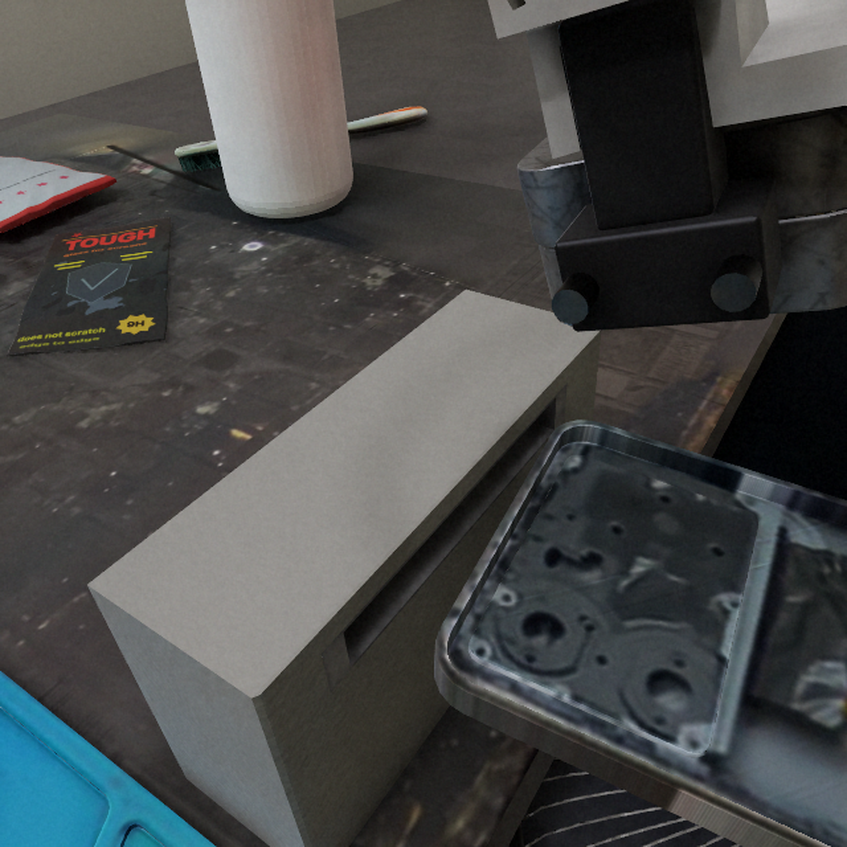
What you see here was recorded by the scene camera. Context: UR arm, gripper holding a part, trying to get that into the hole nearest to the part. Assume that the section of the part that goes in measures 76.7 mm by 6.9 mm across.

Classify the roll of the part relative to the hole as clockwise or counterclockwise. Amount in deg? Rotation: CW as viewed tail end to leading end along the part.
0°

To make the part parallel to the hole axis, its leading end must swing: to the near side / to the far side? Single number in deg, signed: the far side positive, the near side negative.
9

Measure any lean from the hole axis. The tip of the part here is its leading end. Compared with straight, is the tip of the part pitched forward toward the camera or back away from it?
The tip is pitched forward toward the camera.

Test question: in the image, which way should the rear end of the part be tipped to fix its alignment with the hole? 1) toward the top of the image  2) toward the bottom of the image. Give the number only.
2

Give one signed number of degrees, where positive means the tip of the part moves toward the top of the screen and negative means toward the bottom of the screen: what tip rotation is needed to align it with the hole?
2

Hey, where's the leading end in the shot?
(502, 528)

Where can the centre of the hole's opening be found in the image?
(467, 513)

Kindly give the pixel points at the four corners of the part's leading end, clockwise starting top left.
(559, 421), (554, 443), (426, 669), (427, 647)

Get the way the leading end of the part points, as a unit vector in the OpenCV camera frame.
[-0.89, -0.31, 0.33]

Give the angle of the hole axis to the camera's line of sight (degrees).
67

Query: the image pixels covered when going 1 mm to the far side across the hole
1.9

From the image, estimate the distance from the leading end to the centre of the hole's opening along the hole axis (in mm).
8.4

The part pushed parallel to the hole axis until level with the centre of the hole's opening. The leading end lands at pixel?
(467, 513)

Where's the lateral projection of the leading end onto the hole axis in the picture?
(502, 528)
